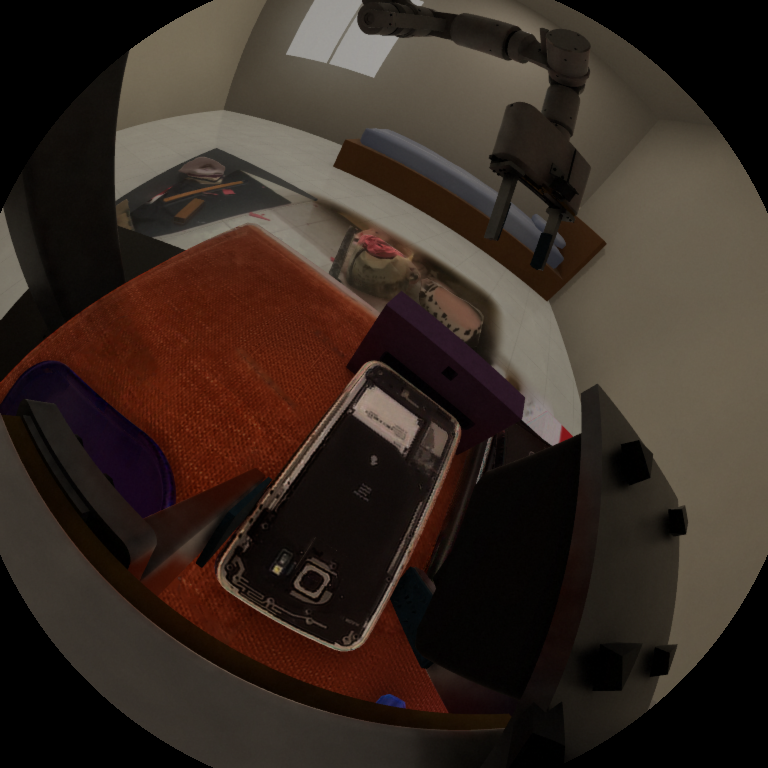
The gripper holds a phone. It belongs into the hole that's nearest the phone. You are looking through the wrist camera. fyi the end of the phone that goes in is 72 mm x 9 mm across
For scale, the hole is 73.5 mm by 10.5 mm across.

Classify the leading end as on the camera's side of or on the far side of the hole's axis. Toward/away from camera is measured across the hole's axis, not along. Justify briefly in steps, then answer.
Leading end at [417, 393], hole at [428, 392]
Gap along the axis ≈ 6.8 mm
Pushed straight in, it lands at [421, 386]
Its miss has a component of 2.1 px towards the camera
Scale that way ≈ 1.15 px/mm
Offset = 2.1 / 1.15 = 1.8 mm
Answer: Camera's side
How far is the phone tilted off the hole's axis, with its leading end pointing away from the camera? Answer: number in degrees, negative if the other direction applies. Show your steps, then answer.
Leading end at [417, 393]
50 mm back along its center line: [380, 459]
If it were straight, that would be at [380, 456]
The difference has a component of 2.5 px away from the camera
At about 0.98 px/mm, that's 2.5 / 0.98 = 2.6 mm
Its tail end leans asin(2.6 / 50) = 3° that way, so its leading end points towards the camera
Answer: -3
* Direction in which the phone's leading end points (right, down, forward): [0.44, -0.64, 0.63]
